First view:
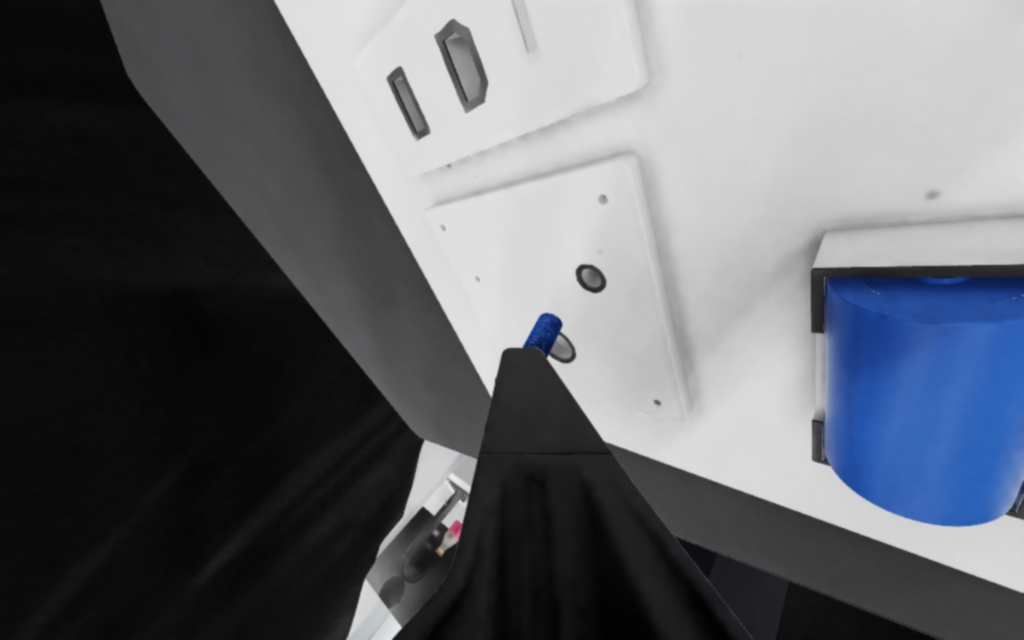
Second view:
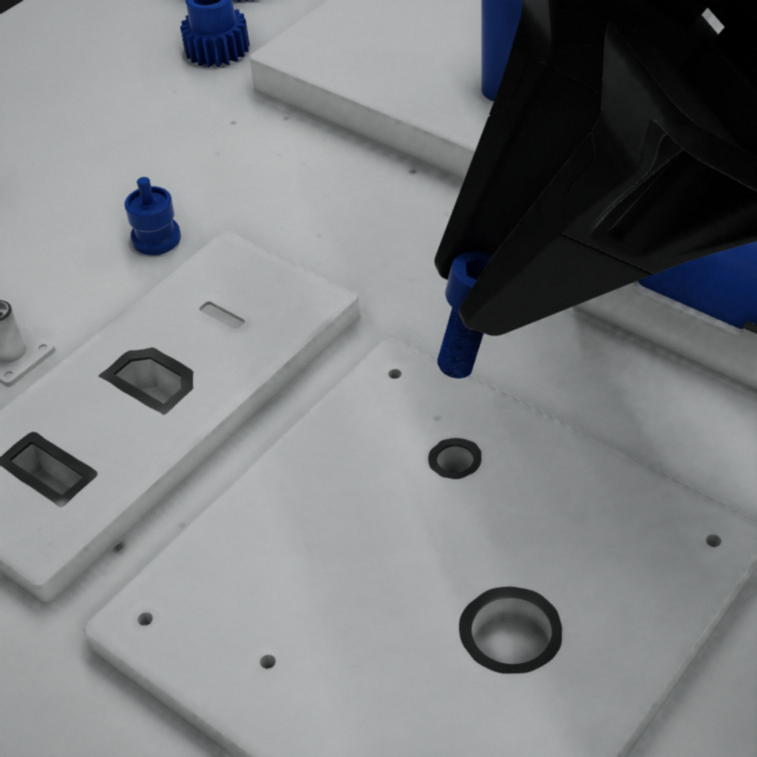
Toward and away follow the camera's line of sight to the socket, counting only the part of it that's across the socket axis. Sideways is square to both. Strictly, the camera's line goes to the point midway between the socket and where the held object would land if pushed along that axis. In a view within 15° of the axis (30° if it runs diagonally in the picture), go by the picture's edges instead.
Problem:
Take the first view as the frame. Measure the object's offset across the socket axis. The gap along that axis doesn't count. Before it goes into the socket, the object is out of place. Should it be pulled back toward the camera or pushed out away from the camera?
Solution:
Pushed out
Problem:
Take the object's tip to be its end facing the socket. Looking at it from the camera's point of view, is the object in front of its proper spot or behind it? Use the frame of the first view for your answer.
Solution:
front
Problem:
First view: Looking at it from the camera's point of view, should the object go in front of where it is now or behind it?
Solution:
behind
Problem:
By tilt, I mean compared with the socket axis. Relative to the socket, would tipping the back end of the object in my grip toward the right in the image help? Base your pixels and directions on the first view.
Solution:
No
